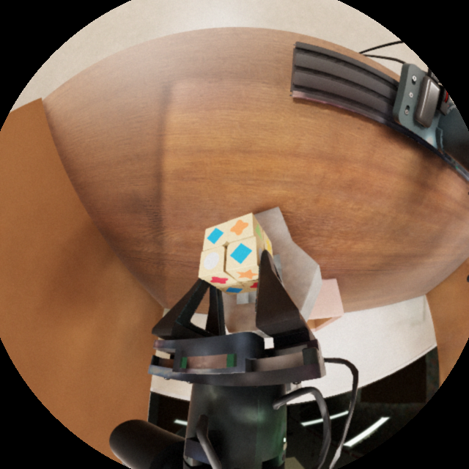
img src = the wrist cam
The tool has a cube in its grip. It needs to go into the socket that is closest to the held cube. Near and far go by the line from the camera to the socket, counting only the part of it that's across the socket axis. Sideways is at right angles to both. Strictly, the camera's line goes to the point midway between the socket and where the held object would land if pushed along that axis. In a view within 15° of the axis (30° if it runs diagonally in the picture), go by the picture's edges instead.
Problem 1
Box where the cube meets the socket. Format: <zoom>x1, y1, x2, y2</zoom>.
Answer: <zoom>180, 190, 310, 320</zoom>
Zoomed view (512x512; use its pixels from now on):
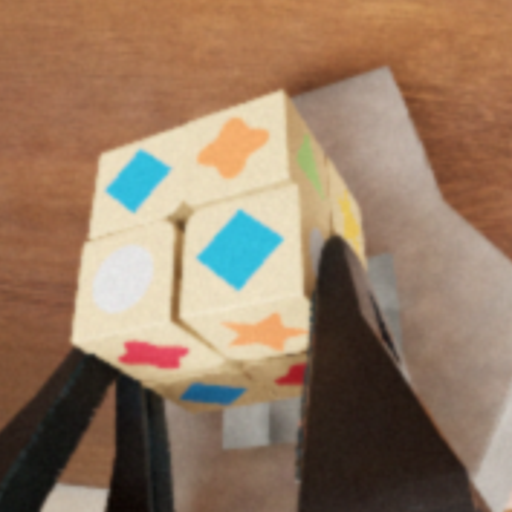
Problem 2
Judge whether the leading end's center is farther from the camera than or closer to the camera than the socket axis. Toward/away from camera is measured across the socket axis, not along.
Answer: farther
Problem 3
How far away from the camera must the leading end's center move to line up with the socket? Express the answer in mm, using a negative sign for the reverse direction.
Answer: -2.4
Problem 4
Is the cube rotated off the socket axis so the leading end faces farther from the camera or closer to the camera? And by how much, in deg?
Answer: 4.4° farther
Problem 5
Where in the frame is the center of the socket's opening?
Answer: (309, 350)
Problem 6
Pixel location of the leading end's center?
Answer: (278, 310)
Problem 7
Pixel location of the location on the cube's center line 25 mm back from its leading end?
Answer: (234, 267)
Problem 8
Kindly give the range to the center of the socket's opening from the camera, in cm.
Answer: 19.4 cm
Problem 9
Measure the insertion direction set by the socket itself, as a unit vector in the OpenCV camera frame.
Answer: [0.47, 0.61, 0.64]
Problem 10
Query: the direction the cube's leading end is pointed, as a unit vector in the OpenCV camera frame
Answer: [0.47, 0.54, 0.70]
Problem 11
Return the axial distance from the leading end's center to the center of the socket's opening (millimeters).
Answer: 19.9
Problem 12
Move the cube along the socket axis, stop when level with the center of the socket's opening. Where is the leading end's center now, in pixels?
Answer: (307, 343)
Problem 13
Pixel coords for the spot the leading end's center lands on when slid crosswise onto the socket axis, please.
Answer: (280, 317)
